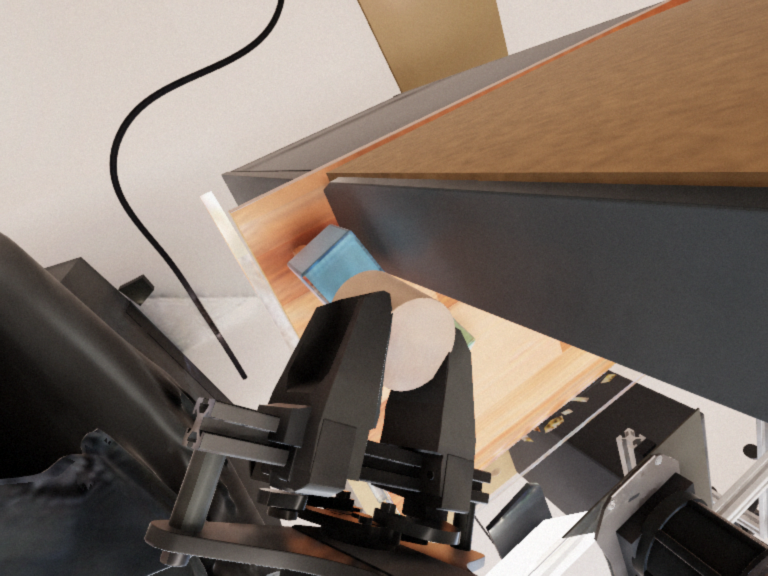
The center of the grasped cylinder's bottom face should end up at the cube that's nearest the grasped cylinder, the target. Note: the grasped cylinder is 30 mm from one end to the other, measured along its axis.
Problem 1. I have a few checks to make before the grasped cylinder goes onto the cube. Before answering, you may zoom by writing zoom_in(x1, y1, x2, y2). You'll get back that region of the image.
zoom_in(170, 100, 460, 390)
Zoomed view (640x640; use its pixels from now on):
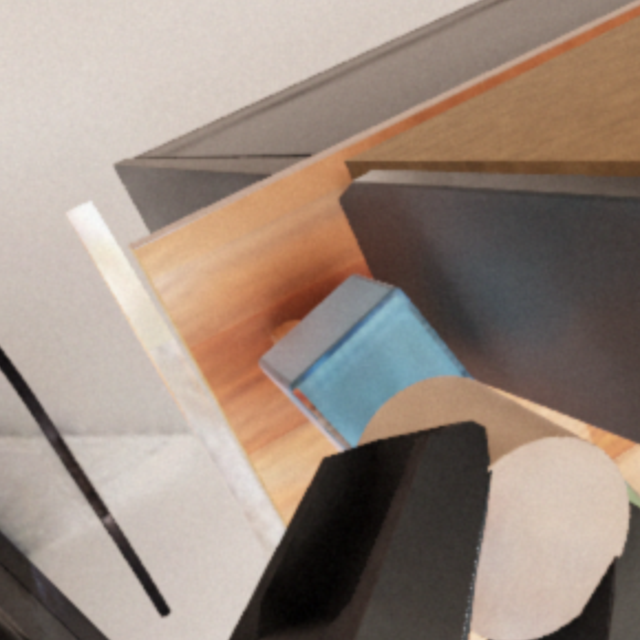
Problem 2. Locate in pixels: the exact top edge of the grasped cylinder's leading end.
[439, 375]
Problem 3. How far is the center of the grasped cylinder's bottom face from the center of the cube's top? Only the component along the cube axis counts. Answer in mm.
46 mm
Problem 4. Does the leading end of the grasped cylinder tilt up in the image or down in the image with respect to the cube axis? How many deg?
4° up
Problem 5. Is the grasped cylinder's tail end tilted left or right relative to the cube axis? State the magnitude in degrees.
4° right
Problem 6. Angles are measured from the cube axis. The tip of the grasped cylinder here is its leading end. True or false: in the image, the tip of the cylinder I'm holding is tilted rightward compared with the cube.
False
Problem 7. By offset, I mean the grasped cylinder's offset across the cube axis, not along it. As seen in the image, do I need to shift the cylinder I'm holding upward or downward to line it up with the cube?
upward
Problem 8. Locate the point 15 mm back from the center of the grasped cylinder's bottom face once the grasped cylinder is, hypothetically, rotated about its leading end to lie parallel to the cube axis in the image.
[477, 494]
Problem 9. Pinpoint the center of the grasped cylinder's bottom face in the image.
[436, 465]
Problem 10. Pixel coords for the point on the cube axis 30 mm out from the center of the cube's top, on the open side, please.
[450, 426]
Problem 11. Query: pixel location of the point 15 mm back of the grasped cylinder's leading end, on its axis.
[484, 500]
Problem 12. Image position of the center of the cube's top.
[390, 390]
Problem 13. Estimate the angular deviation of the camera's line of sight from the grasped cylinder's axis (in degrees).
35
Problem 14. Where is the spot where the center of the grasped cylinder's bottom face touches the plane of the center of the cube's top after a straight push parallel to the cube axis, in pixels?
[346, 400]
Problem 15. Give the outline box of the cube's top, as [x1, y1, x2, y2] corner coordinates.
[286, 284, 485, 491]
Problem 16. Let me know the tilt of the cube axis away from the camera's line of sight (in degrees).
24
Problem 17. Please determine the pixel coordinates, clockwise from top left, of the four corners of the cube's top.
[286, 388], [398, 284], [485, 391], [383, 491]
